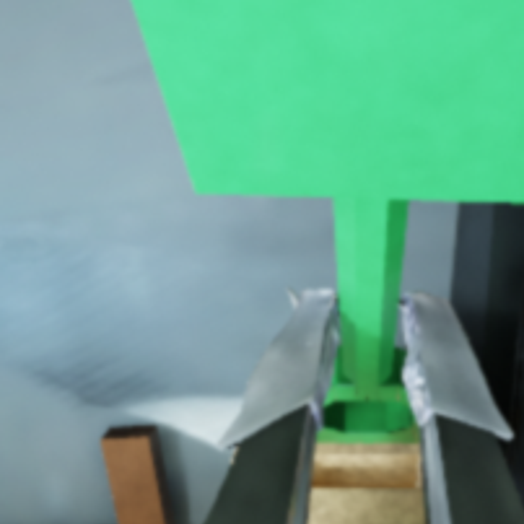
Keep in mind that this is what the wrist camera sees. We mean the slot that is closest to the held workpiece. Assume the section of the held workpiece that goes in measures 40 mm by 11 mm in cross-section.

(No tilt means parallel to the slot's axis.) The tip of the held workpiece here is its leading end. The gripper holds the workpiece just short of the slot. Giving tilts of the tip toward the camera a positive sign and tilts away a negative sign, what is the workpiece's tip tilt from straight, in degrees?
-11°
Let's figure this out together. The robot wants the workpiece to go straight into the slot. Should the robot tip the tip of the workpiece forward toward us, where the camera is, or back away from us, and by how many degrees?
Forward toward us, 11 degrees.
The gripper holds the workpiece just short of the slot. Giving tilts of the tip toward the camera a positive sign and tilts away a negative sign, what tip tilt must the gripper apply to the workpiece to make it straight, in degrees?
+11°
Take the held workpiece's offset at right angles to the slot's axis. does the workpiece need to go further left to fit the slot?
yes
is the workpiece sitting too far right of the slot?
yes
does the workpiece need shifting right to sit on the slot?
no
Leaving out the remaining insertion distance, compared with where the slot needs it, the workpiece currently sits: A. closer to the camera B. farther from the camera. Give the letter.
B
